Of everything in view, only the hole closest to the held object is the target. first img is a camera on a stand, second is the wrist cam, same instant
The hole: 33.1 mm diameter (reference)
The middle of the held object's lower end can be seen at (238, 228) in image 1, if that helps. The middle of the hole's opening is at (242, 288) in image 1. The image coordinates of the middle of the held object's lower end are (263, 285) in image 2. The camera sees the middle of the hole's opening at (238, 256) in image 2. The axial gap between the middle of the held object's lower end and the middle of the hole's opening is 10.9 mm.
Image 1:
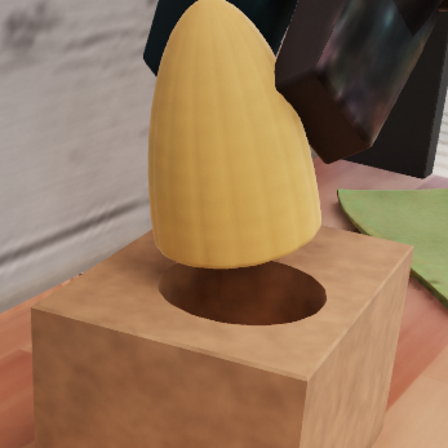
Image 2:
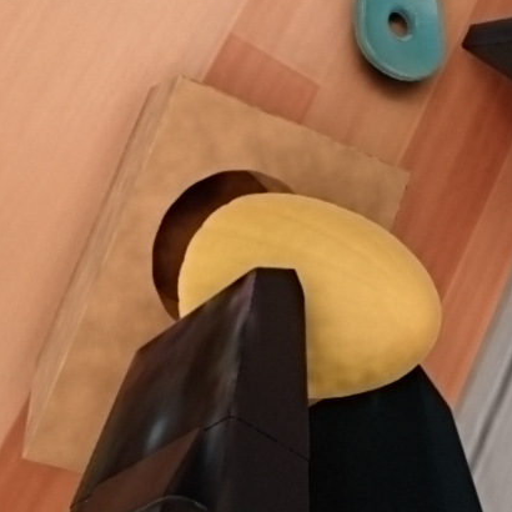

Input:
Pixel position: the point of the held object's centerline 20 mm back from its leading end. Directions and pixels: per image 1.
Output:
(223, 129)

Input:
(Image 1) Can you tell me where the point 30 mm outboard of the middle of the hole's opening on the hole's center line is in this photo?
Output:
(255, 136)

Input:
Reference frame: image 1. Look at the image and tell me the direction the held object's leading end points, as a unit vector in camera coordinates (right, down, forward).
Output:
[0.10, 0.79, 0.61]

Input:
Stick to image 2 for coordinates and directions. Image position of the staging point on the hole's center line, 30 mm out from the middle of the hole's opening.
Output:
(287, 294)

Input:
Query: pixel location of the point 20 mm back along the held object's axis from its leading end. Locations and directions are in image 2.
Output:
(324, 298)

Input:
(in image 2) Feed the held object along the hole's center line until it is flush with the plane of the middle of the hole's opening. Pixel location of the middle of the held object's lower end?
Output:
(247, 272)

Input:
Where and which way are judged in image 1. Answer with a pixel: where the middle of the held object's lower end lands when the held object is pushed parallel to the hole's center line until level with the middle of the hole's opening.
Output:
(233, 280)

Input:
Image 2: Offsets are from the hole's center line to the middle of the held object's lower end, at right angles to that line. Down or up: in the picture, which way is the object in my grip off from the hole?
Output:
down

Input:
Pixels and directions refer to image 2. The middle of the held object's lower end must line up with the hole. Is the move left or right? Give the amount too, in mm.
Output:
1.8 mm left

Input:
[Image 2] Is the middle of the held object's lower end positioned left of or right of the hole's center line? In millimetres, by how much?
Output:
1.8 mm right

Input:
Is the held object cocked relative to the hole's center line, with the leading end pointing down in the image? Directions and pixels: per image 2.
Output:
Yes

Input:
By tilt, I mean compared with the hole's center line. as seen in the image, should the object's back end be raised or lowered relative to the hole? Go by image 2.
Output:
it should be lowered.

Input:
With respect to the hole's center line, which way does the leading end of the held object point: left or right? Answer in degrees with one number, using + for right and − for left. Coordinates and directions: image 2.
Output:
-12

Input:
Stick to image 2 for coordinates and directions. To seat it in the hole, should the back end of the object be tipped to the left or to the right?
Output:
left

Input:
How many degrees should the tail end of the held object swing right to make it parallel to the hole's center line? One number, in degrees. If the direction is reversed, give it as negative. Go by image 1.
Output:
+11

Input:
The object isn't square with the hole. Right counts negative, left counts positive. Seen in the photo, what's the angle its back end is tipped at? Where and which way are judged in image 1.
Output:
11°
